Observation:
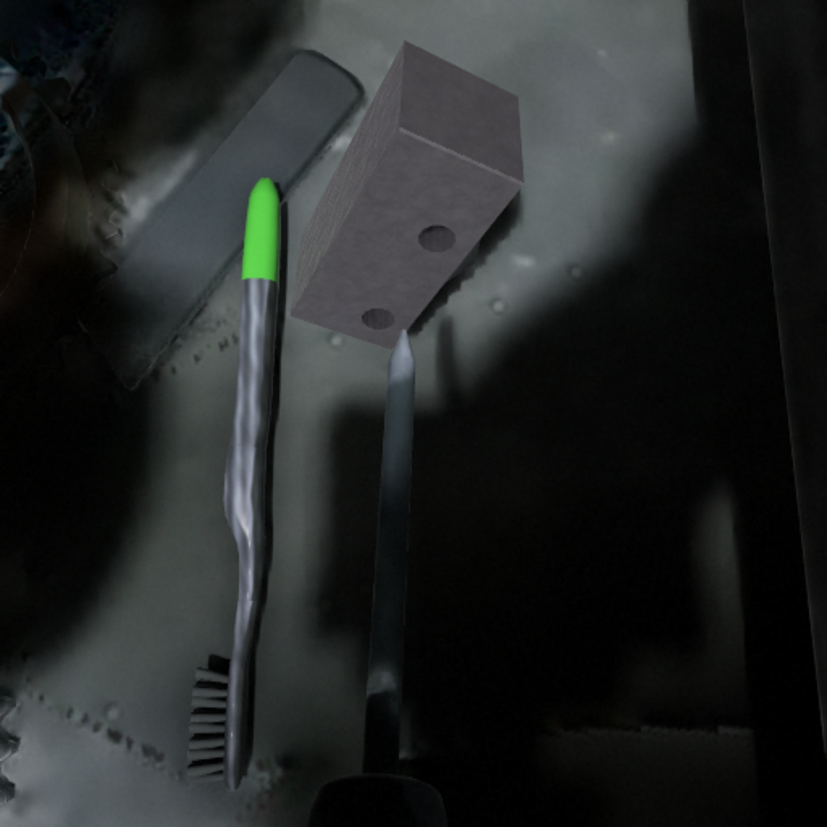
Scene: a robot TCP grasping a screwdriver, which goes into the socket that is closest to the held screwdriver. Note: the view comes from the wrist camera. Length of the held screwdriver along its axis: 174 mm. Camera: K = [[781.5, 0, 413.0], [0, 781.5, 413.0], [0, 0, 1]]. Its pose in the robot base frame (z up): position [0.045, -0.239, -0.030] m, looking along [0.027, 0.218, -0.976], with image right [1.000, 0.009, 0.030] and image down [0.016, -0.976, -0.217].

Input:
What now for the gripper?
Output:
Shift the screwdriver 6 mm right and 2 mm away from the camera. Then guide it straight in.
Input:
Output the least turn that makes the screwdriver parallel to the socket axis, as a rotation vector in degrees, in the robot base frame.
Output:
[0, 0, 0]
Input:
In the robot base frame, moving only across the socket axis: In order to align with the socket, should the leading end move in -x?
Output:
no
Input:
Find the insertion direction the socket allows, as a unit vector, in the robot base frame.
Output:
[0.03, 0.94, -0.35]
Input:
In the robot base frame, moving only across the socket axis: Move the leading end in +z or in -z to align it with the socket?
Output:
-z
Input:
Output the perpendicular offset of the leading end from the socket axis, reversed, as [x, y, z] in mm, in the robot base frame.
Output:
[6.2, -0.9, -1.7]
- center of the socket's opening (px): [437, 239]
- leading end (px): [403, 330]
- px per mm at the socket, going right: 4.6
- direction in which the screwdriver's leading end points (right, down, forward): [0.03, -0.84, 0.55]
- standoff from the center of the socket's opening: 27 mm
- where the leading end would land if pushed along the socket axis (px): [408, 231]
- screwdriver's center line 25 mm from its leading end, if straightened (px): [398, 441]
